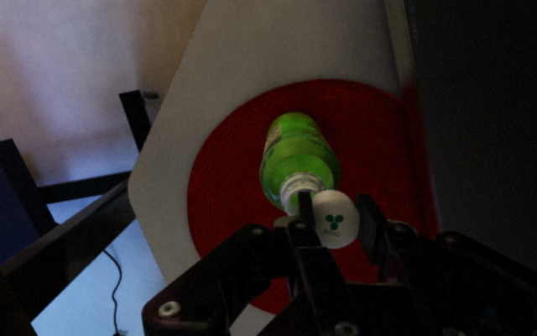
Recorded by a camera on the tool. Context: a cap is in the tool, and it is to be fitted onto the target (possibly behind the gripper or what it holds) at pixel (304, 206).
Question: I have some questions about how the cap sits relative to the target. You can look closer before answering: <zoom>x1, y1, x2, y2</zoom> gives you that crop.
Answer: <zoom>270, 160, 430, 320</zoom>
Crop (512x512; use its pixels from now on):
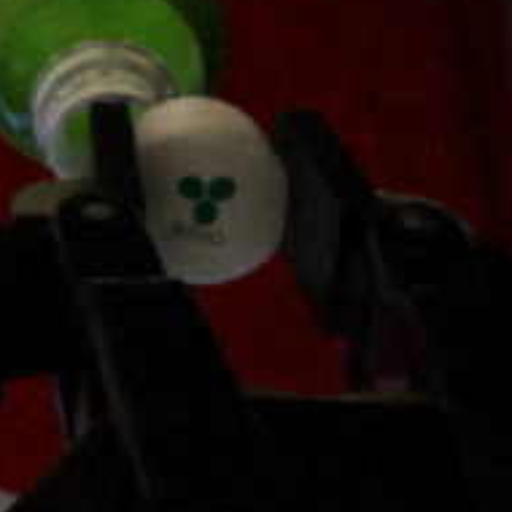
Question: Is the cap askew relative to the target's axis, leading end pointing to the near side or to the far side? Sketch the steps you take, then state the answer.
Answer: Leading end at [190, 170]
10 mm back along its center line: [198, 191]
If it were straight, that would be at [199, 196]
The difference has a component of 4.9 px to the near side
At about 4.95 px/mm, that's 4.9 / 4.95 = 1.0 mm
Its tail end leans asin(1.0 / 10) = 6° that way, so its leading end points to the far side
Final answer: far side
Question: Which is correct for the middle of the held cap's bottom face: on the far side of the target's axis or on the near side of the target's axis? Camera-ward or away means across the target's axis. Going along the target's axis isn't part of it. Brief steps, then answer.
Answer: Leading end at [190, 170], target at [111, 149]
Gap along the axis ≈ 8.1 mm
Pushed straight on, it lands at [184, 151]
Its miss has a component of 17.6 px to the far side
Scale that way ≈ 4.56 px/mm
Offset = 17.6 / 4.56 = 3.9 mm
Final answer: far side
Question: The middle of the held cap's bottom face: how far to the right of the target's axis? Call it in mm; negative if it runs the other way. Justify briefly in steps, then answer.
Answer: Leading end at [190, 170], target at [111, 149]
Gap along the axis ≈ 8.1 mm
Pushed straight on, it lands at [184, 151]
Its miss has a component of 70.2 px right
Scale that way ≈ 5.11 px/mm
Offset = 70.2 / 5.11 = 13.7 mm
Final answer: 13.7
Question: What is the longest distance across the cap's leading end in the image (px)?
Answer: 161 px
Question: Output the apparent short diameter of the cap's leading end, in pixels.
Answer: 147 px
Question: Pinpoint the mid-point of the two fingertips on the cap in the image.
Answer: [196, 156]
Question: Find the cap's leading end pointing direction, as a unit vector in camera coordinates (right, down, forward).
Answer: [0.05, -0.22, 0.97]
